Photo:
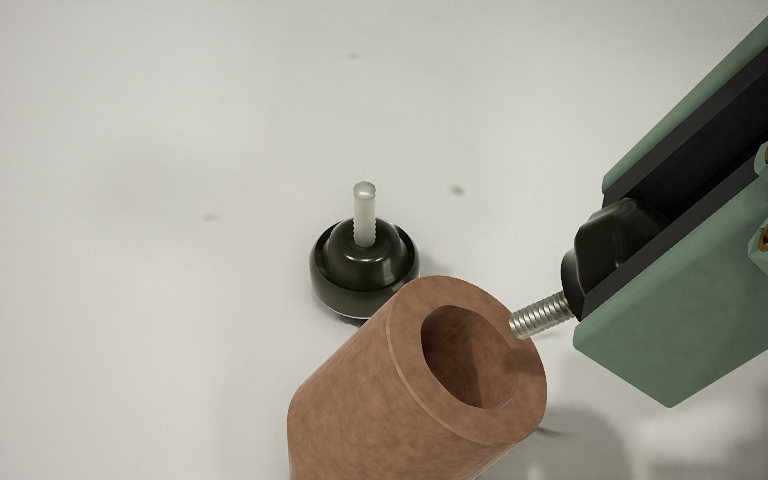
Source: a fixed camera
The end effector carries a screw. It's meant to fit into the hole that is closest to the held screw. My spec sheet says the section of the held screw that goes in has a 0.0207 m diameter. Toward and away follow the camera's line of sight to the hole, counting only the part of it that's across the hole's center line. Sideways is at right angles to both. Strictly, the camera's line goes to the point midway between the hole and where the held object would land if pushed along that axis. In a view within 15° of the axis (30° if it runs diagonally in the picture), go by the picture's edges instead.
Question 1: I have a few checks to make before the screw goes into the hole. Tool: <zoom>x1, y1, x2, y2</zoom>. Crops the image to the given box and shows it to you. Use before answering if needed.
<zoom>380, 210, 650, 480</zoom>
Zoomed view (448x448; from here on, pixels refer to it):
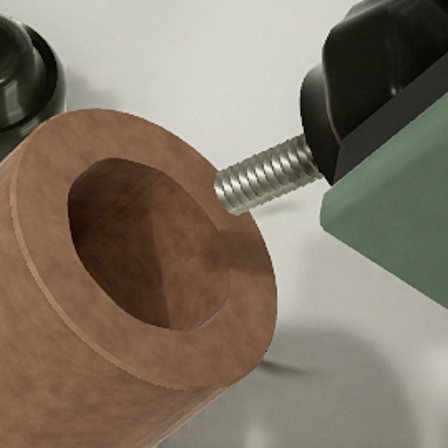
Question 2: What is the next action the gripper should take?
Tilt the screw's rear end 14 degrees up in the image and 5 degrees toward the camera, pivoting on its leading end. Shift the screw 1.6 mm up in the image and 2.2 mm toward the camera. Then push it straight in.
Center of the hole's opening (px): (149, 243)
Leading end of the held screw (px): (230, 192)
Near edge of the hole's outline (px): (98, 287)
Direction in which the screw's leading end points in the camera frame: [-0.72, 0.38, 0.58]
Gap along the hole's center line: 12.6 mm
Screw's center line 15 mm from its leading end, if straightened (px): (309, 124)
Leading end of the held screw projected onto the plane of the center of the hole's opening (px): (167, 245)
